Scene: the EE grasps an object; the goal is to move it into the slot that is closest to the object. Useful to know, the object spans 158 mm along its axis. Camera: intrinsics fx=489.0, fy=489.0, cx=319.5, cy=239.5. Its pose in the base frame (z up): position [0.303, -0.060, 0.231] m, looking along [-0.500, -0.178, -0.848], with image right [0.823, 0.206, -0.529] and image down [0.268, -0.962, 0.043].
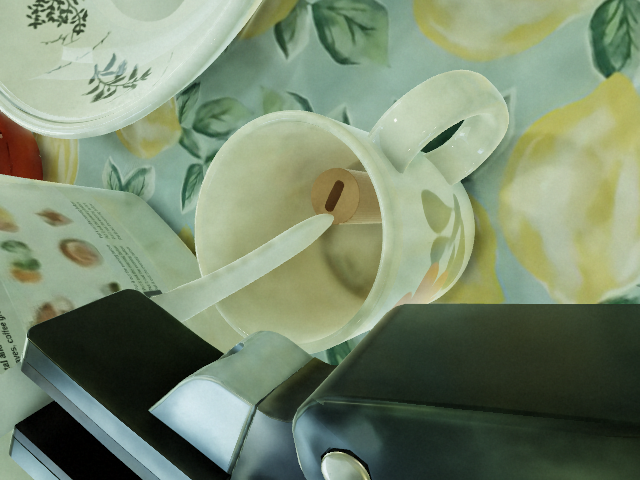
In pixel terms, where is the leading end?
(331, 218)

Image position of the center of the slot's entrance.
(334, 196)

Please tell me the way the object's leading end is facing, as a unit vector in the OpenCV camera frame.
[0.39, -0.26, 0.88]

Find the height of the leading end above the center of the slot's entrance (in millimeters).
9 mm

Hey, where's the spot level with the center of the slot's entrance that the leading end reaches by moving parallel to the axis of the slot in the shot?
(342, 218)

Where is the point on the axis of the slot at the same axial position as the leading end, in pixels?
(323, 195)

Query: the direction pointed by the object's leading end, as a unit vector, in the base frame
[-0.18, 0.17, -0.97]

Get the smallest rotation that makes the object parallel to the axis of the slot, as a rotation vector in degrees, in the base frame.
[-10, -11, 0]

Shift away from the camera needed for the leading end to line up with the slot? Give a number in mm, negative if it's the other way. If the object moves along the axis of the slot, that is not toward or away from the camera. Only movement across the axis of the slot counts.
4

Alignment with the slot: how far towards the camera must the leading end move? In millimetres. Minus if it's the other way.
-4

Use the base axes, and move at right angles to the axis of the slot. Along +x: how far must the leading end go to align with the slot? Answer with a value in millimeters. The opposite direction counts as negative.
-6

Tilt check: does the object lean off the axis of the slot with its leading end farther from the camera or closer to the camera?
Farther

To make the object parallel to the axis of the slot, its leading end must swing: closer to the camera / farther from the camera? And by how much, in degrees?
Closer, 8°

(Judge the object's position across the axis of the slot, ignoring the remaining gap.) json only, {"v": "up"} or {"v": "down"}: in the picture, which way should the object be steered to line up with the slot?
{"v": "up"}

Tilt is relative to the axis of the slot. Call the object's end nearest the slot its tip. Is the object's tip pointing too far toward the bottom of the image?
No

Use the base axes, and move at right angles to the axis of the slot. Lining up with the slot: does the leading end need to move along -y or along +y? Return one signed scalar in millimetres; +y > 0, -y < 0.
8

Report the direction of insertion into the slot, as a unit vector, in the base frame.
[0.00, 0.00, -1.00]
